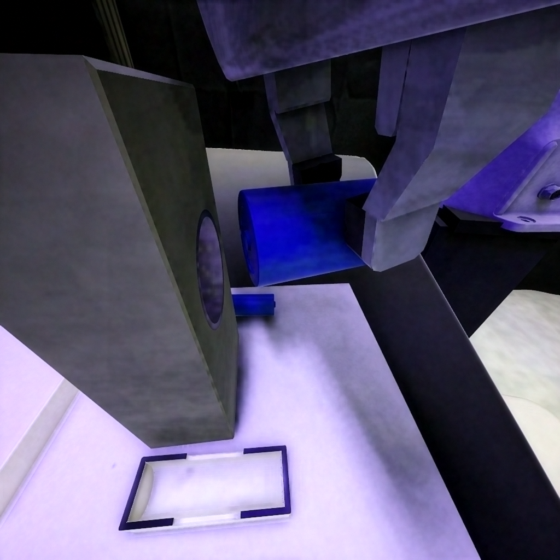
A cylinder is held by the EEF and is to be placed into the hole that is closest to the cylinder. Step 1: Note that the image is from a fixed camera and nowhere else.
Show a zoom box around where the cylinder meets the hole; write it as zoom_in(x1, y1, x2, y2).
zoom_in(130, 90, 410, 370)
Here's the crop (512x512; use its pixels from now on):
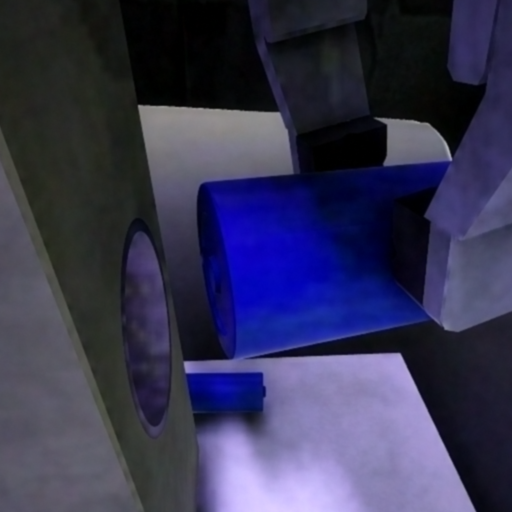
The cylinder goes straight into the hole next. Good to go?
Not yet. Swing the cylinder's back end 6° toward the bottom of the picture and 11° to the near side, pivoting on its leading end. Shift the cylinder 9.6 mm toward the bottom of the picture and 1.9 mm to the near side. Then push it straight in.
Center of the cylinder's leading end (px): x=211, y=276
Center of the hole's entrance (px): x=152, y=330
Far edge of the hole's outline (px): x=168, y=324
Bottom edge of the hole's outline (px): x=160, y=423
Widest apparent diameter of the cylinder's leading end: 181 px
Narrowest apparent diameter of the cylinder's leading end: 25 px
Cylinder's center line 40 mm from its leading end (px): x=393, y=249
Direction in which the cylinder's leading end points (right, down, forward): [-0.95, 0.19, -0.25]
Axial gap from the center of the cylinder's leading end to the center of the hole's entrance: 11.6 mm
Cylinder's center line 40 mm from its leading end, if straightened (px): x=412, y=267
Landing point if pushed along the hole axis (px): x=150, y=279
